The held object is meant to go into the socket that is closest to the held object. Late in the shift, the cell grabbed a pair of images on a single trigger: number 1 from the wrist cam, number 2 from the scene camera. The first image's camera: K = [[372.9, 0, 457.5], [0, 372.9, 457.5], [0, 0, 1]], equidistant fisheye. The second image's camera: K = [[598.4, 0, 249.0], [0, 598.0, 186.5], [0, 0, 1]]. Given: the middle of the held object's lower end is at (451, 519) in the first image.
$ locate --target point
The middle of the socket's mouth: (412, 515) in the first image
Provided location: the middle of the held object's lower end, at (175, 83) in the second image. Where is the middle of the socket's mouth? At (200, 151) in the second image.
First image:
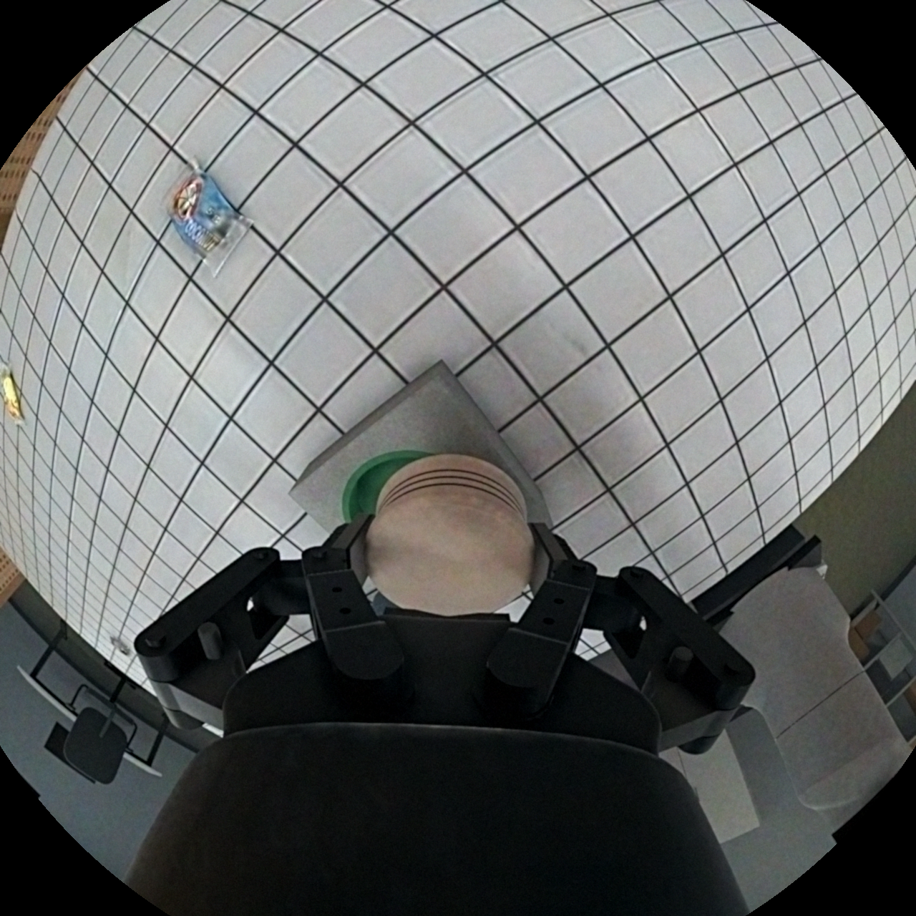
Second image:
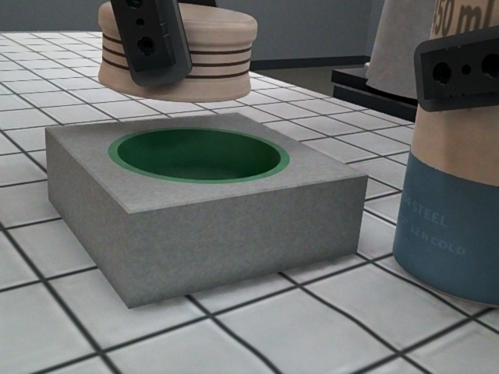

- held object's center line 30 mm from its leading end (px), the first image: (448, 570)
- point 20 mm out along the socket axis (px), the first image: (408, 541)
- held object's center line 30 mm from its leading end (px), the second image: (179, 11)
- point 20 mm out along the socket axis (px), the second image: (202, 103)
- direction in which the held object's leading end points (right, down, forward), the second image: [-0.10, 0.92, 0.37]
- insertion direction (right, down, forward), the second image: [-0.07, 0.93, 0.36]
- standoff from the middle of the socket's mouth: 23.0 mm
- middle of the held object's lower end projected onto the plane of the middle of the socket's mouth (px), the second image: (174, 135)
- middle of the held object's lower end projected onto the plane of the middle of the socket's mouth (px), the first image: (452, 491)
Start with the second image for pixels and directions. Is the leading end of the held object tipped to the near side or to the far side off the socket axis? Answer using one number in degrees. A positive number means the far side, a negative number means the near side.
+1
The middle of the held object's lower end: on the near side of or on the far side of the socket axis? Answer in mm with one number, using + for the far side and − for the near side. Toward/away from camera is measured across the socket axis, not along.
+22.3
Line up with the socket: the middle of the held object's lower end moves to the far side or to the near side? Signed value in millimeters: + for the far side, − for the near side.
-22.3
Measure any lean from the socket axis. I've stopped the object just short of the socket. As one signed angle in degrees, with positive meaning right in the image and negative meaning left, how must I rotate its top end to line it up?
-2°
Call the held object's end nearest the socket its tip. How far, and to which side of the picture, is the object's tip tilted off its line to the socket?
2° to the left
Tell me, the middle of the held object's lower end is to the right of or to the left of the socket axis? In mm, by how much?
left, 11.2 mm
